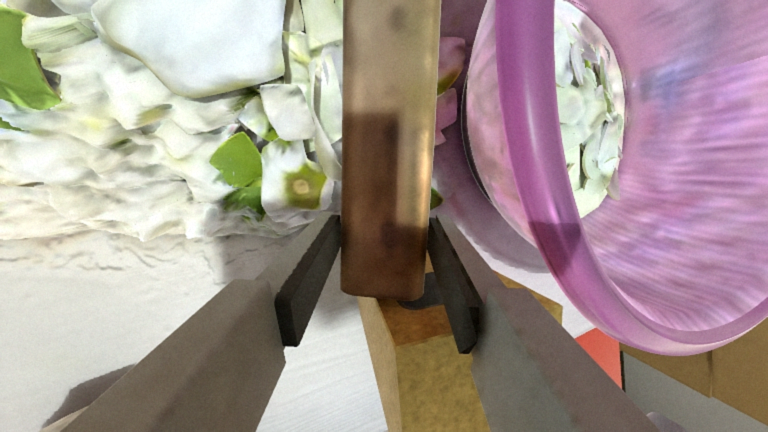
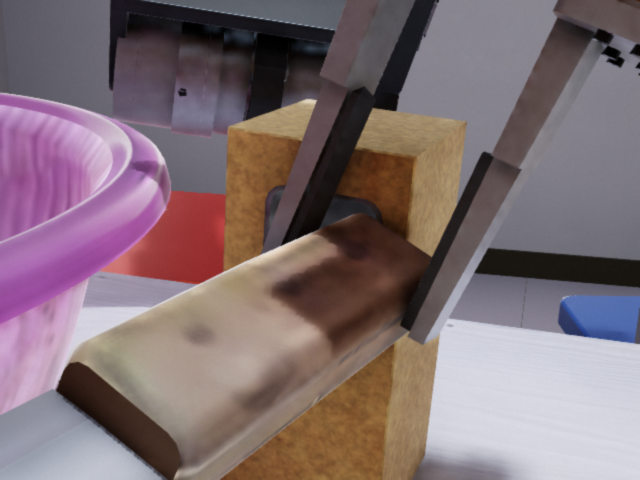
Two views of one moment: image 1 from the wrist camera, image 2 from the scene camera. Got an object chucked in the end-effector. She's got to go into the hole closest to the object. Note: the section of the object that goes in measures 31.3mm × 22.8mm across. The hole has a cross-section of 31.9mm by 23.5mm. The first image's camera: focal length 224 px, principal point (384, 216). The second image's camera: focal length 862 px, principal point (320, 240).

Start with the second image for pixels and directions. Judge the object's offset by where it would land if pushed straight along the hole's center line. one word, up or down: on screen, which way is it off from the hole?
down

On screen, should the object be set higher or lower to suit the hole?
higher

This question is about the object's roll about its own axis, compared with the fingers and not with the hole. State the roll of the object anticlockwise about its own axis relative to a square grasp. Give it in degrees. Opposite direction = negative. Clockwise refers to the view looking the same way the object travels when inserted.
-7

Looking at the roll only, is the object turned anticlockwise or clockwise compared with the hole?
clockwise

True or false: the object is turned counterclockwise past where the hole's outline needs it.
False

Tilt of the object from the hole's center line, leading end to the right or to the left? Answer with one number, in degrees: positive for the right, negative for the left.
6

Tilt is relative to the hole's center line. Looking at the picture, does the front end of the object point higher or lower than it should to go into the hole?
lower
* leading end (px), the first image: (383, 285)
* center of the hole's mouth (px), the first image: (435, 286)
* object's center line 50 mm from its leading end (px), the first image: (387, 156)
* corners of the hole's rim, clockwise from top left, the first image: (389, 281), (455, 268), (490, 291), (407, 310)
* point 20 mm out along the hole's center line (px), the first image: (432, 237)
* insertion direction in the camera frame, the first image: [0.09, 0.98, 0.16]
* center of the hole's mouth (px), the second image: (320, 236)
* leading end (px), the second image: (385, 269)
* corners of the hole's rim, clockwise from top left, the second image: (271, 186), (379, 205), (371, 287), (266, 264)
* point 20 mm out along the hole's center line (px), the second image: (291, 257)
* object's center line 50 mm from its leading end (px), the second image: (292, 327)
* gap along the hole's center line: 1.8 mm
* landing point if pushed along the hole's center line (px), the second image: (387, 267)
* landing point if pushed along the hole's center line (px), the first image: (383, 289)
